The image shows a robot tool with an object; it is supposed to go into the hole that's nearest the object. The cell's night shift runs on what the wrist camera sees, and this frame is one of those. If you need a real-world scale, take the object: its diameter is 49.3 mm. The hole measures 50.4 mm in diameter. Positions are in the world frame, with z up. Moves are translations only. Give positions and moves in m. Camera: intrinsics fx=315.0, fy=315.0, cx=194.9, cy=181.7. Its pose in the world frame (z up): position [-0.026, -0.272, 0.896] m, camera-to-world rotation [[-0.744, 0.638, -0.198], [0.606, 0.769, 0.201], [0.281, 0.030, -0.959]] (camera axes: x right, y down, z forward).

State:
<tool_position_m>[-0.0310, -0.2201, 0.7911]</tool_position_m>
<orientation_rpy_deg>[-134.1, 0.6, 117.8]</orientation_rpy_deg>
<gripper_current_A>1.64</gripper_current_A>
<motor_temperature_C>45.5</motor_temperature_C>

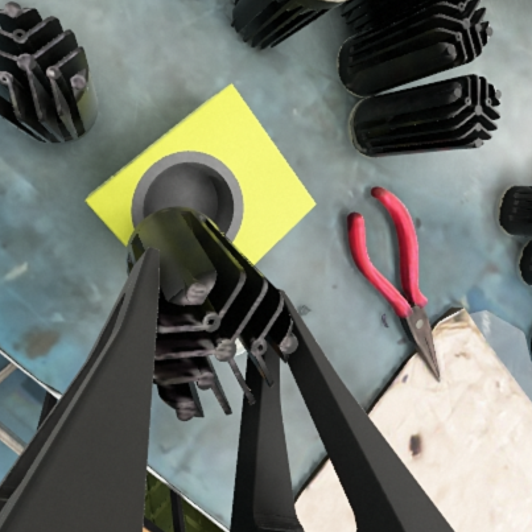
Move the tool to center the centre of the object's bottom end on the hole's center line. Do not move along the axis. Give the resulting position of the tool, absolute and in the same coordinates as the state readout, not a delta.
[-0.0525, -0.2304, 0.7911]

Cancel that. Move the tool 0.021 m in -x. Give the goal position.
[-0.0520, -0.2201, 0.7911]
